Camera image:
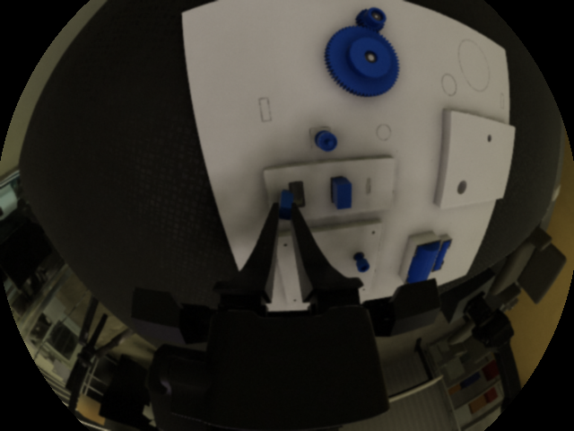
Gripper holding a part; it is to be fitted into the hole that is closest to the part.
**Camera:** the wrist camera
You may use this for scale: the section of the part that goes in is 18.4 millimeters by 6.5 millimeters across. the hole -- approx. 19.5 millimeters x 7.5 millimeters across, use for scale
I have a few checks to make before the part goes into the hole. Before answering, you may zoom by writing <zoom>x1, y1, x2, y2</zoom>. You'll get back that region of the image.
<zoom>230, 140, 330, 240</zoom>
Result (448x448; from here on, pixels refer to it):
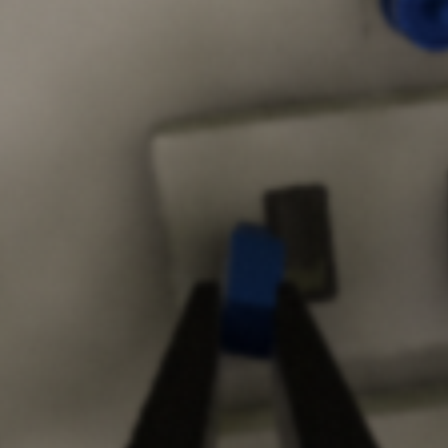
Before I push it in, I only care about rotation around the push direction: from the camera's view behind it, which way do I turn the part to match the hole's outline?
Counterclockwise
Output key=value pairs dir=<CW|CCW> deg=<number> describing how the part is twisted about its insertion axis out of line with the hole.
dir=CW deg=19
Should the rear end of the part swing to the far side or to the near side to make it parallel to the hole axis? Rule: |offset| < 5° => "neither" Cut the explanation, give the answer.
neither
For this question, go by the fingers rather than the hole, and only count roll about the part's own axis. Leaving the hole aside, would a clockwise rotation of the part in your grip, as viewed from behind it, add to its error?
Yes
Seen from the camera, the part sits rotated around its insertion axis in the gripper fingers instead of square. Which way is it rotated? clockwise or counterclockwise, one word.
clockwise
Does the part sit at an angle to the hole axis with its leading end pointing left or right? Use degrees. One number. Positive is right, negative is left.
-1
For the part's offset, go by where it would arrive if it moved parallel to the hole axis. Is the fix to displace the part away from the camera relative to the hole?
No
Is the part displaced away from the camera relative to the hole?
Yes
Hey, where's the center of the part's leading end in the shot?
x=244, y=268
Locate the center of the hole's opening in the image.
x=301, y=246
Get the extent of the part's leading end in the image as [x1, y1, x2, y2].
[218, 220, 271, 314]
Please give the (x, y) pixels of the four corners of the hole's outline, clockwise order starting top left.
x=275, y=201, x=315, y=196, x=325, y=290, x=287, y=295
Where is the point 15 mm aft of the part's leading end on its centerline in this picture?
x=246, y=301
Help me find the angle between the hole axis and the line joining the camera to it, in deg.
23°
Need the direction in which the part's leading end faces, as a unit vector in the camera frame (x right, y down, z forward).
[-0.04, -0.46, 0.89]
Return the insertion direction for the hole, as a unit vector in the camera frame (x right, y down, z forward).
[-0.03, -0.48, 0.88]
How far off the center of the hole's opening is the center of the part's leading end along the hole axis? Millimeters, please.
1.6 mm
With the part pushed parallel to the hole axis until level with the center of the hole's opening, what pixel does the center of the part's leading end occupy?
x=244, y=265
